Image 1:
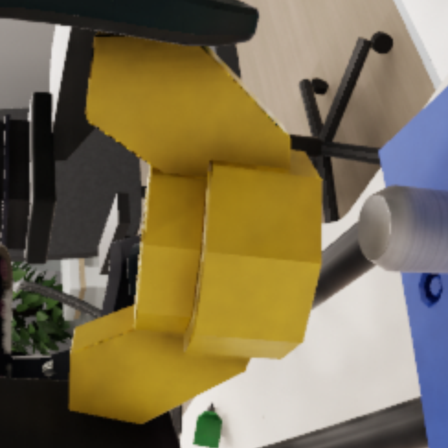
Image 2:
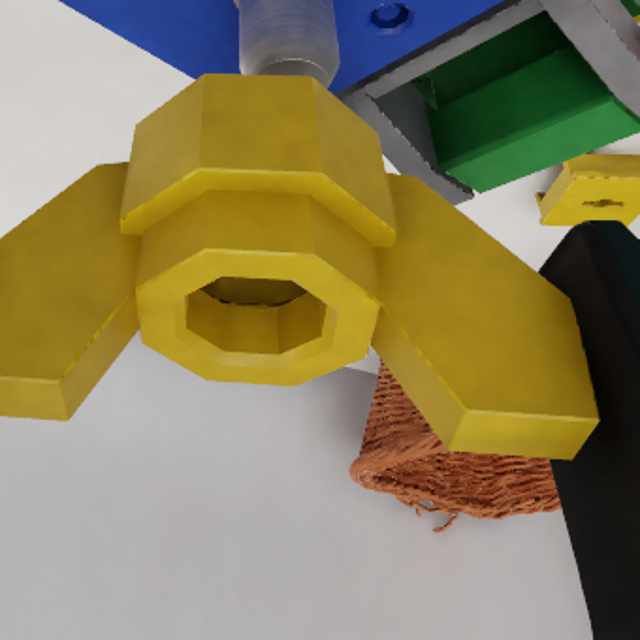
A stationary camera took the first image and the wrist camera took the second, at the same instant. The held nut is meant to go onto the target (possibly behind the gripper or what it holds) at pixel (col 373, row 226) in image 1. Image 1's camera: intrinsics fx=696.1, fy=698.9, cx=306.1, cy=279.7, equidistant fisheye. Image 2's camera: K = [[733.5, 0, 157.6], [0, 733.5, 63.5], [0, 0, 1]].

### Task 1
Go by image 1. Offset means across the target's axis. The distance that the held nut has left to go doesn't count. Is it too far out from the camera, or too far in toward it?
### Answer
Too far out from the camera, 2.2 mm.
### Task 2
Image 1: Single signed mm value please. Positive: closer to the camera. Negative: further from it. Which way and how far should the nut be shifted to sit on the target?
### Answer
2.2
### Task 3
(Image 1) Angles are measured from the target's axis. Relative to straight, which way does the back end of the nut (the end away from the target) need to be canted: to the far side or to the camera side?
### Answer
Camera side
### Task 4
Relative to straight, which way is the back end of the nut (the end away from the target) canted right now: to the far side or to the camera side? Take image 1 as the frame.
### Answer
Far side
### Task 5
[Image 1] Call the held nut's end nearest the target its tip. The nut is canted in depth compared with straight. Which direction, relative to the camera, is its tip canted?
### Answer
Toward the camera
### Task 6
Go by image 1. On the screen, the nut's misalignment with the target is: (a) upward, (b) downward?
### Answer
(b) downward
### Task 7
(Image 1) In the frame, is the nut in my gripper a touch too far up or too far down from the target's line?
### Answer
down
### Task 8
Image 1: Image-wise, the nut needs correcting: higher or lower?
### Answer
Higher
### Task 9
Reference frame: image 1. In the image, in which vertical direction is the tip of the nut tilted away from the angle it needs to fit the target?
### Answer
Down
